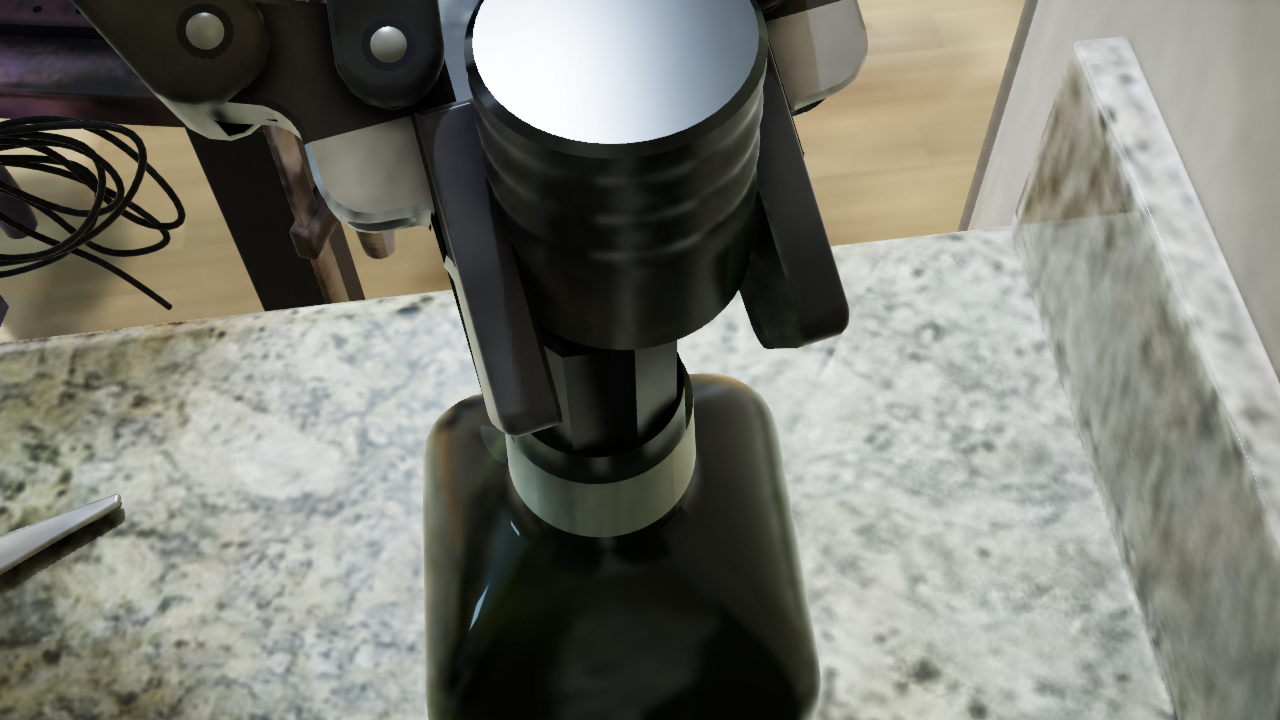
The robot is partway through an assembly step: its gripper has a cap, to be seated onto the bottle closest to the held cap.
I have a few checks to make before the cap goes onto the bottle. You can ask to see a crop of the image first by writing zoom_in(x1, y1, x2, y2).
zoom_in(280, 0, 980, 700)
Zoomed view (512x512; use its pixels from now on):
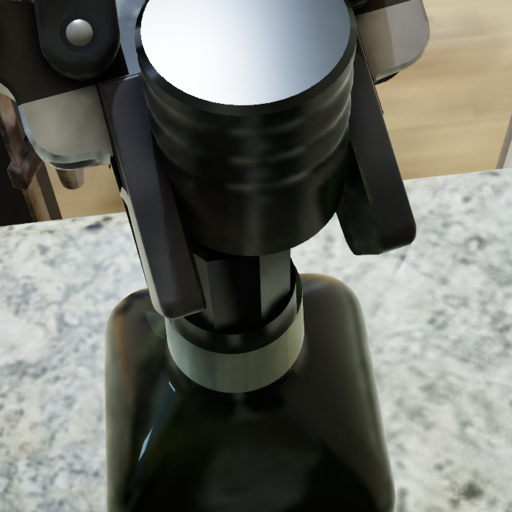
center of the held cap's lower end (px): (252, 178)
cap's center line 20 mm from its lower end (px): (248, 99)
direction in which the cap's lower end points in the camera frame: [0.02, 0.52, 0.85]
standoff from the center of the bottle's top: 21.1 mm
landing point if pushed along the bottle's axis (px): (255, 246)
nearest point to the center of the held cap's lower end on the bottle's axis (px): (219, 135)
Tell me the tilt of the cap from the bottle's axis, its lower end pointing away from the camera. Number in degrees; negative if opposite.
0
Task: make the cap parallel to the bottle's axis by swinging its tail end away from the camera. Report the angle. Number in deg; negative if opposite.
0
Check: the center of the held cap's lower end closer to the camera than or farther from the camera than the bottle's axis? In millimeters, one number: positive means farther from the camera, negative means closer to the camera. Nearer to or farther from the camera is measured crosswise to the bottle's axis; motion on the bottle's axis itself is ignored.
-9.5
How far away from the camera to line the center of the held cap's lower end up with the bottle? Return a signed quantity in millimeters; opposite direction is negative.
9.5
